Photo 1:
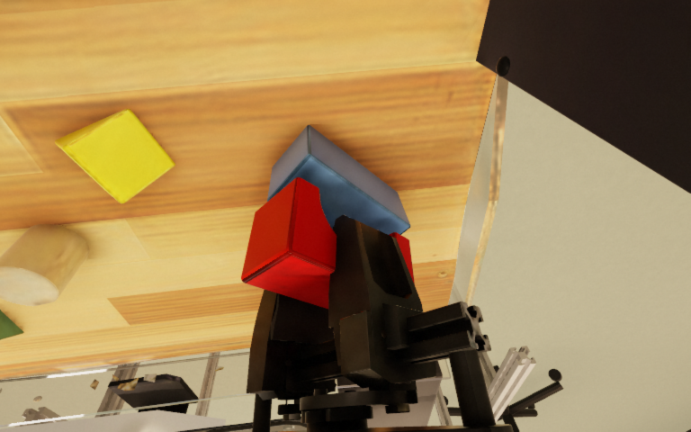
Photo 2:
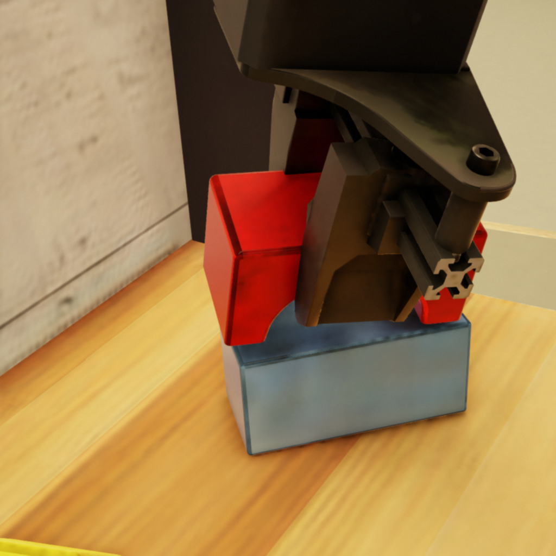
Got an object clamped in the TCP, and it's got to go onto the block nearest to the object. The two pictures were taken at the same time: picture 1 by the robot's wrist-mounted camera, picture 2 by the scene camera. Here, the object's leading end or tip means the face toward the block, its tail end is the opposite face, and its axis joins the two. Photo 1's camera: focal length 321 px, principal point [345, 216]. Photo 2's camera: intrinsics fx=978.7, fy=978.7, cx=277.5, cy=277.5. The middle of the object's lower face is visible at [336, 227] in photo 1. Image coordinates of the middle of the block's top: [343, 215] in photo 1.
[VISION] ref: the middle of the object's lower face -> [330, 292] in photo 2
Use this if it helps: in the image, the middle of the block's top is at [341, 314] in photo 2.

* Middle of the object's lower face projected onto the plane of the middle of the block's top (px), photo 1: [335, 214]
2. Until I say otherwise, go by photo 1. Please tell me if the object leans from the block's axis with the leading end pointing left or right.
Right
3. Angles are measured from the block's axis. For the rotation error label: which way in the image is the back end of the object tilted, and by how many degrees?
Left, 7.6°
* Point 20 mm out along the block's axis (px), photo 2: [340, 246]
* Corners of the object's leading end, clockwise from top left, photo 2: [201, 263], [421, 244], [461, 321], [225, 347]
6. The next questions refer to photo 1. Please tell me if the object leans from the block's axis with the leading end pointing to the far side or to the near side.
Near side
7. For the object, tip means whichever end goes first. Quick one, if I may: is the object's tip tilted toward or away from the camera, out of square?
Toward
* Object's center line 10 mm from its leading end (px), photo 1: [336, 248]
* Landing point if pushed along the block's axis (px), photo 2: [331, 320]
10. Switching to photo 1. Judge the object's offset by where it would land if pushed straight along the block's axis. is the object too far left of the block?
yes
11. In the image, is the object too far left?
Yes
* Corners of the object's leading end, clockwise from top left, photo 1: [253, 212], [297, 175], [410, 240], [363, 262]
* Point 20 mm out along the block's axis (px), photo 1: [348, 247]
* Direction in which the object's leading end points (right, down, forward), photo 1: [0.01, -0.81, 0.58]
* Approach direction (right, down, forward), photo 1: [-0.10, -0.63, 0.77]
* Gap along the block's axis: 8.4 mm
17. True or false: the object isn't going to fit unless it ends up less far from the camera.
False
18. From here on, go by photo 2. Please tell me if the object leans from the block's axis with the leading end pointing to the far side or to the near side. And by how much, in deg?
13.5° to the far side
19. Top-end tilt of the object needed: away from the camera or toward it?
The top end needs tilting 13.5° away from the camera.
